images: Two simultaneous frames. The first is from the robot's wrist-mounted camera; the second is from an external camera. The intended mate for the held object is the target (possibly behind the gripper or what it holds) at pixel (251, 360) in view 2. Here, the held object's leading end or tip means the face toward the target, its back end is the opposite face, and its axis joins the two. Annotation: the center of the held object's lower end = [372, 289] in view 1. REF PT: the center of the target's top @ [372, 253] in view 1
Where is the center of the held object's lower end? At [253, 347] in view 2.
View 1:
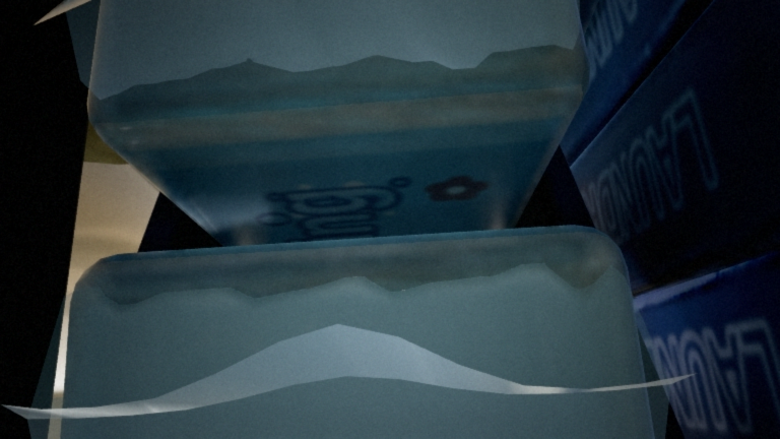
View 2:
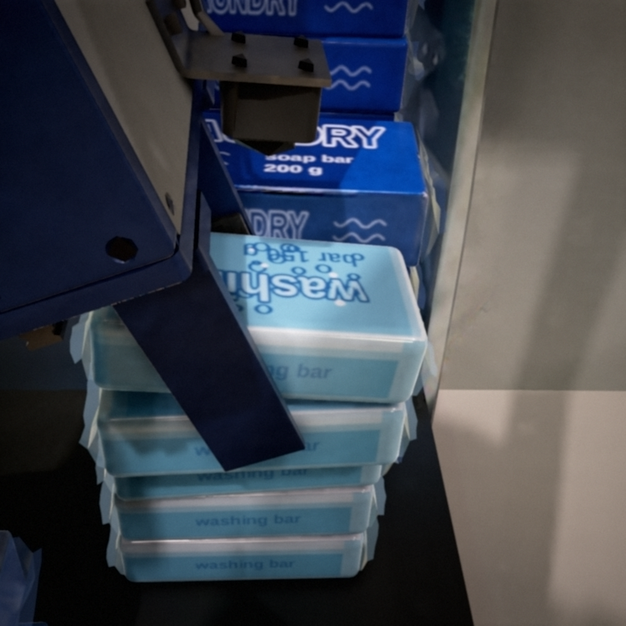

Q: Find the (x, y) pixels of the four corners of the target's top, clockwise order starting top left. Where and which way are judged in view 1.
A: [86, 139], [590, 98], [480, 297], [292, 311]

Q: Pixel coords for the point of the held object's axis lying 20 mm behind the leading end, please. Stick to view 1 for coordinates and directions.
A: [379, 411]

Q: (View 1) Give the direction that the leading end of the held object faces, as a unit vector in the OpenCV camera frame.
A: [-0.06, -0.97, 0.23]

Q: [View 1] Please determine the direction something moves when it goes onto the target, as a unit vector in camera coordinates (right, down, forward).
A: [-0.07, -0.94, 0.33]

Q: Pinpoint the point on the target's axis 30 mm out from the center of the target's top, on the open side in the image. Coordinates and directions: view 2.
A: [251, 287]

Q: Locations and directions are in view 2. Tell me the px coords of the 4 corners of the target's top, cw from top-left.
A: [114, 318], [379, 311], [404, 406], [98, 418]

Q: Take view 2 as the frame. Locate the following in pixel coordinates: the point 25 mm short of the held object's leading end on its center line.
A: [262, 286]

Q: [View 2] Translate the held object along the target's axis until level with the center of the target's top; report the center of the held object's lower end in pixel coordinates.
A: [254, 360]

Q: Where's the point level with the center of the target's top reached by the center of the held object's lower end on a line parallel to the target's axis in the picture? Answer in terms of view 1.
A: [370, 255]

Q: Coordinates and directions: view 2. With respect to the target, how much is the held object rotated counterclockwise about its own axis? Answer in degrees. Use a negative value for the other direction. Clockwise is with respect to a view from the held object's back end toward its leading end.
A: -1

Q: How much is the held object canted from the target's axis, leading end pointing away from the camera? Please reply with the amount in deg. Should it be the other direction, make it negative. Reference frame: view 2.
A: 0

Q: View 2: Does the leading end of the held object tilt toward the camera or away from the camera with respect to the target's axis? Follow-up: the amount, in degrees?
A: 0 degrees

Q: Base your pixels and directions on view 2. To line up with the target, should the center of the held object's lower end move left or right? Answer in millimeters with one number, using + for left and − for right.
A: 0.7

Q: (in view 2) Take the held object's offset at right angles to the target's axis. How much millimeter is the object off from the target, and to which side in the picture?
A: 0.7 mm to the right

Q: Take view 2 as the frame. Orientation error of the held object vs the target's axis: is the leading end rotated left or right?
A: Left

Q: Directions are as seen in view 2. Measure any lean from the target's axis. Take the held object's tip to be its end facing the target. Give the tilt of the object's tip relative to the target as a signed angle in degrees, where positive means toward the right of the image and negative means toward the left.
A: -6°

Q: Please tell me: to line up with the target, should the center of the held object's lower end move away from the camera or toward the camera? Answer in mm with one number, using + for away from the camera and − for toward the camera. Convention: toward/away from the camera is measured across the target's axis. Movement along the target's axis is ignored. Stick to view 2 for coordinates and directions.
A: 0.4

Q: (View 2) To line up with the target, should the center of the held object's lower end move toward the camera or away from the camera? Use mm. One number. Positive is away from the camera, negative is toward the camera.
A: 0.4

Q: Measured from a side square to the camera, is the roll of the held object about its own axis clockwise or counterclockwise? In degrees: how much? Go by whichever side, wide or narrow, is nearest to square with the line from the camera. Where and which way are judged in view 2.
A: Counterclockwise, 7 degrees
